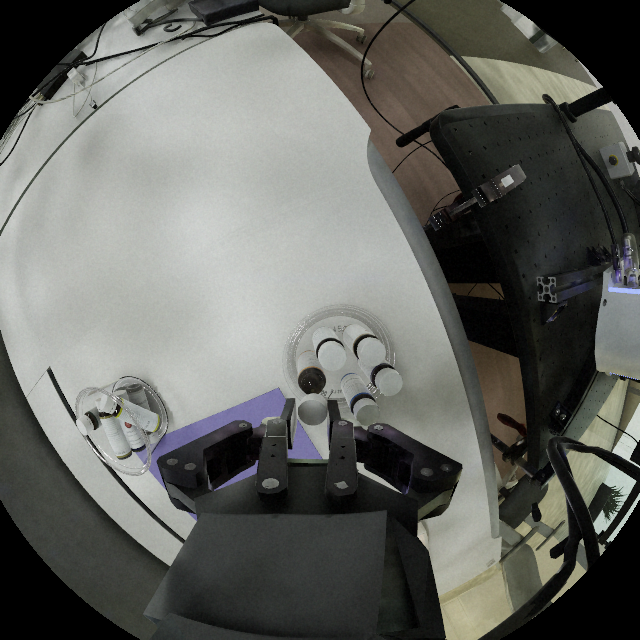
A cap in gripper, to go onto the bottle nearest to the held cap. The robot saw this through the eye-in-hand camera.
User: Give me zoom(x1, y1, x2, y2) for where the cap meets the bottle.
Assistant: zoom(260, 330, 360, 430)
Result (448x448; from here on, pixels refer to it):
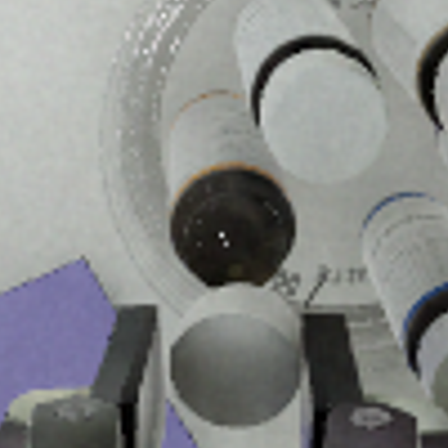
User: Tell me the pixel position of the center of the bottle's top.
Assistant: (236, 249)
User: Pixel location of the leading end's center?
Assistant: (242, 338)
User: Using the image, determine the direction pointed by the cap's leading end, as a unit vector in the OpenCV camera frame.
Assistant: [0.08, -0.08, 0.99]
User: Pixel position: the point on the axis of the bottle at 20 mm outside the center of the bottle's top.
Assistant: (242, 295)
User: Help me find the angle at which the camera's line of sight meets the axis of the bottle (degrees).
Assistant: 23°
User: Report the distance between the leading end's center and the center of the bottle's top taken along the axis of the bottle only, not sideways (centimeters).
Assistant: 1.6 cm
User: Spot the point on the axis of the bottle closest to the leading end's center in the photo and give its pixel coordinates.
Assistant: (241, 284)
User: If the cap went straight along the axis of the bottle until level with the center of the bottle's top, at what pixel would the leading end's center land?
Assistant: (237, 300)
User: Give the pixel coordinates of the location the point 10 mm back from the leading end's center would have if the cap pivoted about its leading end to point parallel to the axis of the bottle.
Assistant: (246, 366)
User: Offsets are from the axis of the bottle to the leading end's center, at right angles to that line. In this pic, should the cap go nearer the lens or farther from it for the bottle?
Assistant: Nearer
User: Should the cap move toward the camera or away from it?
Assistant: toward
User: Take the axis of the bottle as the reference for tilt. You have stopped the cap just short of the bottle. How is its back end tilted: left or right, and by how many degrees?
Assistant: Left, 9°
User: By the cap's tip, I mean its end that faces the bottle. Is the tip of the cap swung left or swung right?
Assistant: It's swung right.
